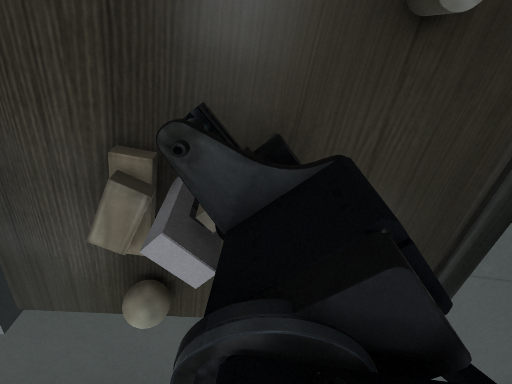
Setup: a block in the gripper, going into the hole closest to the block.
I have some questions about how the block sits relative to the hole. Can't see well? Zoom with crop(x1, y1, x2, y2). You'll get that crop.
crop(120, 150, 250, 280)
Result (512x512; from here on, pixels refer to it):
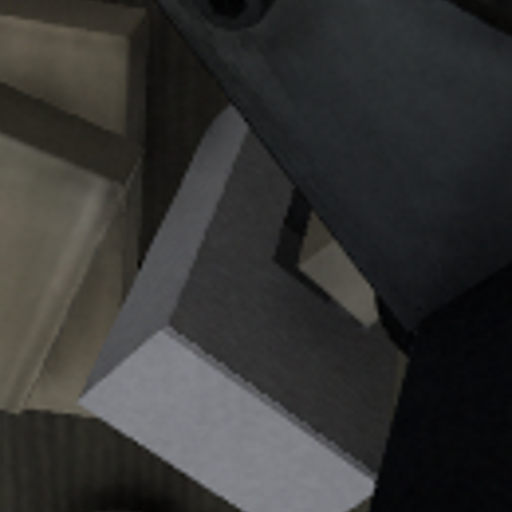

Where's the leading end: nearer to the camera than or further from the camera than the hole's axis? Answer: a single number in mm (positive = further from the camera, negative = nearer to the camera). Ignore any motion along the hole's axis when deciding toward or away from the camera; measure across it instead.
-15

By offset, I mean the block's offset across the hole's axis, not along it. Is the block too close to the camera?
Yes.

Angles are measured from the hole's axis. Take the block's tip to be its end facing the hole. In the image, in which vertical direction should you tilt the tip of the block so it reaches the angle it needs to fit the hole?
Down

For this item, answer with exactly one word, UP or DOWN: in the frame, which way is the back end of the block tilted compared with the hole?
DOWN
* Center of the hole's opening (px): [334, 238]
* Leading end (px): [343, 241]
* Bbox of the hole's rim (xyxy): [272, 151, 385, 335]
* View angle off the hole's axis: 61.5 deg
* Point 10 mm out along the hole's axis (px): [375, 204]
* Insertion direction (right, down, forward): [-0.74, 0.59, 0.31]
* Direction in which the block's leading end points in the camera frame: [-0.79, 0.54, 0.31]
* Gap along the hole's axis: 9 mm
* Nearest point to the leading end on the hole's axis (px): [370, 208]
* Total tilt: 4.2 deg
